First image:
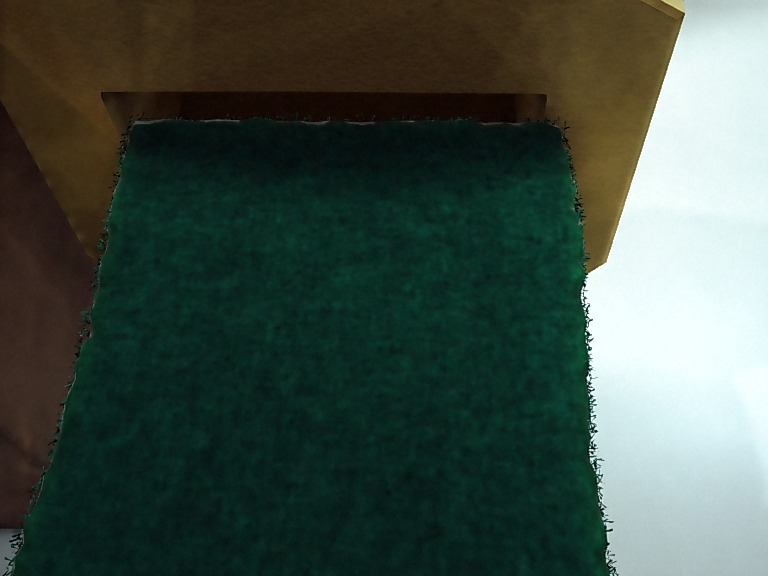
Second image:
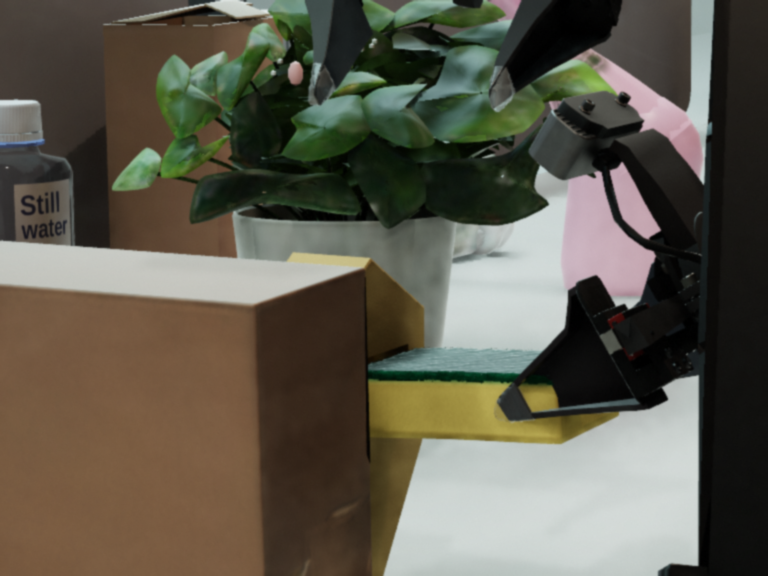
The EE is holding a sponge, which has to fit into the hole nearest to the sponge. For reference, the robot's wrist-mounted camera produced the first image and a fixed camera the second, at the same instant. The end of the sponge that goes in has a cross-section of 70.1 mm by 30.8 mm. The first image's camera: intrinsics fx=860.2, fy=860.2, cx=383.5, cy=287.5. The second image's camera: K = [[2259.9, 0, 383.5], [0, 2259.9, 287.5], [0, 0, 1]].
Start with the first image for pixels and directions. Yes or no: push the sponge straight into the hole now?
No. Tilt the sponge's tail end 4 degrees further from the camera, pivoting on its leading end. Move the sponge 3.9 mm to the left and 0.5 mm further from the camera. Then guide it straight in.
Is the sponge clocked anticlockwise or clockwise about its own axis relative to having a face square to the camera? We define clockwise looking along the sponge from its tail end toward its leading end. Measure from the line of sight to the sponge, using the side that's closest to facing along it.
anticlockwise
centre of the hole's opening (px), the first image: x=328, y=159
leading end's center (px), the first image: x=350, y=176
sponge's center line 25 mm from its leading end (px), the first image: x=341, y=294
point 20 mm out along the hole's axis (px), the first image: x=319, y=253
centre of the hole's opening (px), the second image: x=372, y=390
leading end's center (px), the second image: x=383, y=389
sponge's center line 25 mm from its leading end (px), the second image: x=432, y=390
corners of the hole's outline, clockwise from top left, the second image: x=334, y=369, x=408, y=343, x=408, y=409, x=334, y=439
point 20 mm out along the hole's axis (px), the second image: x=411, y=394
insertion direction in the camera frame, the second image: [-0.88, -0.07, 0.47]
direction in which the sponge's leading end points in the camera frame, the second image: [-0.89, 0.00, 0.46]
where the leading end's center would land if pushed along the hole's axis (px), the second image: x=376, y=388
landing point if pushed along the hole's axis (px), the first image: x=351, y=159
